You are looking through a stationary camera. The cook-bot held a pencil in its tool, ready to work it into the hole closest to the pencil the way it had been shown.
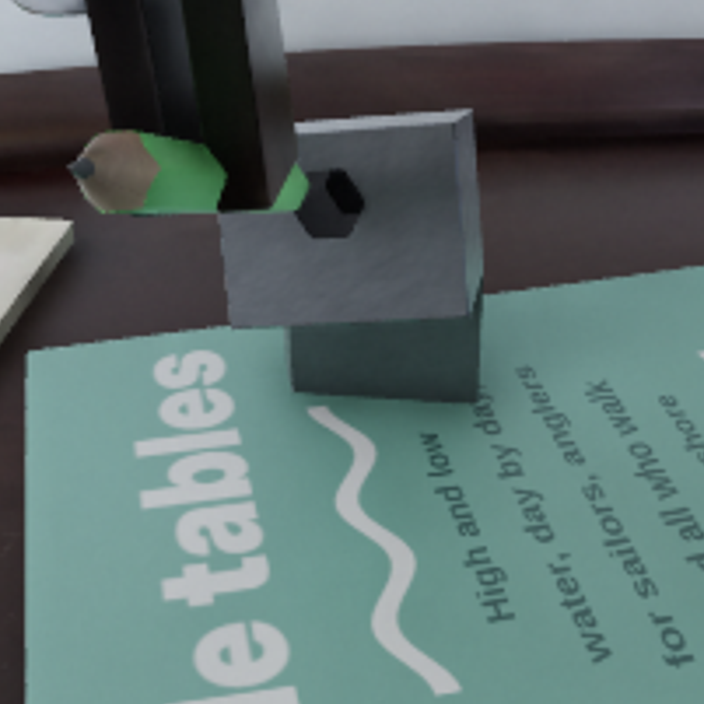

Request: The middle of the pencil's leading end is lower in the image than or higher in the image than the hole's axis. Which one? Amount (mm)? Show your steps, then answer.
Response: Leading end at (282, 187), hole at (327, 204)
Gap along the axis ≈ 5.5 mm
Pushed straight in, it lands at (289, 183)
Its miss has a component of 20.4 px up in the image
Scale that way ≈ 5.98 px/mm
Offset = 20.4 / 5.98 = 3.4 mm
Final answer: higher, 3.4 mm

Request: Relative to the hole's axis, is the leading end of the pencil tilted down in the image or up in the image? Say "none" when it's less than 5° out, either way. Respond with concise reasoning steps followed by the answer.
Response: Leading end at (282, 187)
50 mm back along its center line: (194, 178)
If it were straight, that would be at (196, 231)
The difference has a component of 52.2 px up in the image
At about 8.12 px/mm, that's 52.2 / 8.12 = 6.4 mm
Its back end leans asin(6.4 / 50) = 7° that way, so its leading end points down in the image
Final answer: down

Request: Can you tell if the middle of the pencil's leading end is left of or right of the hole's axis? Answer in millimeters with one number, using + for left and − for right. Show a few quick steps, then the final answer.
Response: Leading end at (282, 187), hole at (327, 204)
Gap along the axis ≈ 5.5 mm
Pushed straight in, it lands at (289, 183)
Its miss has a component of 37.9 px left
Scale that way ≈ 5.93 px/mm
Offset = 37.9 / 5.93 = 6.4 mm
Final answer: 6.4

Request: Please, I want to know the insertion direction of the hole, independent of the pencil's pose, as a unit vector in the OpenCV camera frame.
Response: [0.16, -0.23, 0.96]

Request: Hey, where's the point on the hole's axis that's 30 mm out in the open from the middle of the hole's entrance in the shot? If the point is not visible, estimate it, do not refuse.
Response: (290, 230)

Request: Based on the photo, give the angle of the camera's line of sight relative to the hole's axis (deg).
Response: 12°

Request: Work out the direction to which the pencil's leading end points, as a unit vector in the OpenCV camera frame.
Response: [0.16, -0.11, 0.98]
